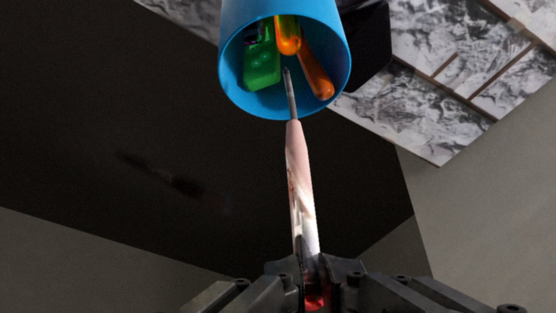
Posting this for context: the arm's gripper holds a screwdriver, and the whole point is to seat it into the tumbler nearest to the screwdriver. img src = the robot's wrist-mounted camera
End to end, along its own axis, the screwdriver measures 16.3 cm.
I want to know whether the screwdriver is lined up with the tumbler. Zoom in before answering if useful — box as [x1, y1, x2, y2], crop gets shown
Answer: [180, 0, 400, 220]
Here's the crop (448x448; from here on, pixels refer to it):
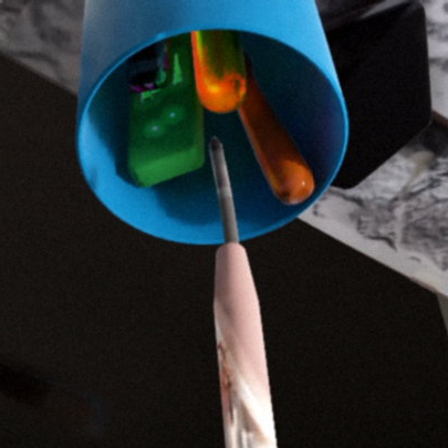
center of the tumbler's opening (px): [212, 144]
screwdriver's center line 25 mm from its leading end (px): [219, 189]
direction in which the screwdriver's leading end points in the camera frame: [-0.05, -0.71, 0.71]
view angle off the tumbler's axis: 37°

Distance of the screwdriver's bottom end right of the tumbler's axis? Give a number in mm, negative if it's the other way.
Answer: 1

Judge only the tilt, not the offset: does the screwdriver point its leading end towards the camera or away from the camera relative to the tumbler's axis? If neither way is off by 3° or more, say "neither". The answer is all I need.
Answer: neither

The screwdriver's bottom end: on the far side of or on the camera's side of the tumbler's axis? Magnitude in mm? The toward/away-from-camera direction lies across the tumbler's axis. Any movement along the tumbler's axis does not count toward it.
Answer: 4 mm to the camera's side

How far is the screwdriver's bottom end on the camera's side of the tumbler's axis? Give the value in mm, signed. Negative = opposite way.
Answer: 4
